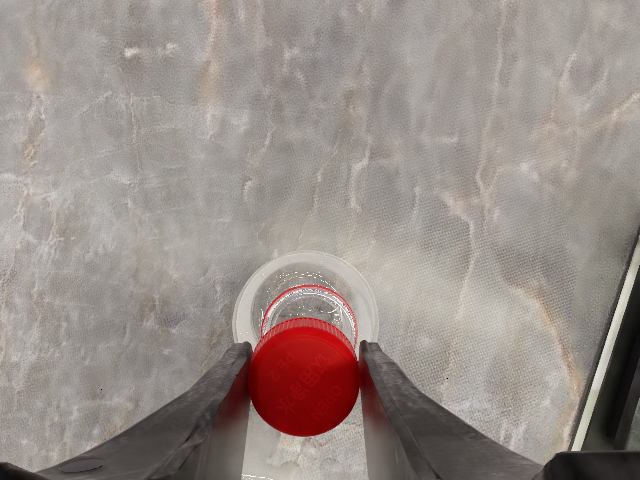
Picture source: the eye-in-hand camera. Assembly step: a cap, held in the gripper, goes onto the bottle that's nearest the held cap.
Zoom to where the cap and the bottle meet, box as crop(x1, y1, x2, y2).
crop(210, 240, 450, 480)
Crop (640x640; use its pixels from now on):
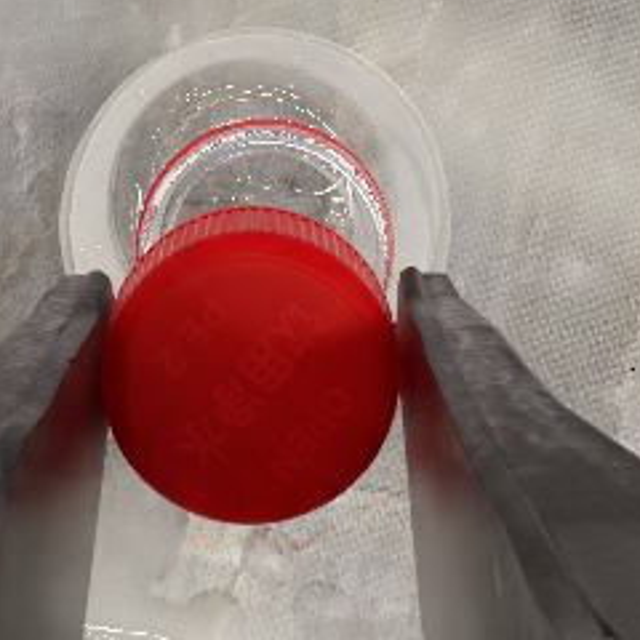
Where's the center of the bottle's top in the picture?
(267, 256)
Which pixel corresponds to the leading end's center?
(251, 348)
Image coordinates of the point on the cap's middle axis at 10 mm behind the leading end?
(251, 379)
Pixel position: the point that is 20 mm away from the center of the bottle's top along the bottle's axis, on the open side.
(272, 273)
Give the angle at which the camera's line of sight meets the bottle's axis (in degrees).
4
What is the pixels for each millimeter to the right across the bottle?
9.8
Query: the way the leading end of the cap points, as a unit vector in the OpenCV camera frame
[-0.03, -0.06, 1.00]
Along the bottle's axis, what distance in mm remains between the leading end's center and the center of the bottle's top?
Can't tell exactly from nearly end-on: about 0 to 7 mm. A look from the side would settle it.
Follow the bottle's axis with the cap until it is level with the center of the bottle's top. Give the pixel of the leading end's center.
(251, 344)
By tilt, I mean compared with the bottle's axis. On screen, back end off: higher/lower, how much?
Lower, 9°
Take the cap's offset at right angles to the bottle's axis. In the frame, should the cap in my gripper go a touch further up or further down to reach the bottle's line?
up
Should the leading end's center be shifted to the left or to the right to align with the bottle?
Right
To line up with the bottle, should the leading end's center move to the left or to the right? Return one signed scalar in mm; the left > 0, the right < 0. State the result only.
-1.6
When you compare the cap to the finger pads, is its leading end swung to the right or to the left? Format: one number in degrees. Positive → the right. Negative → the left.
-1
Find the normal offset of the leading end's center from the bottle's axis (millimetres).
8.9
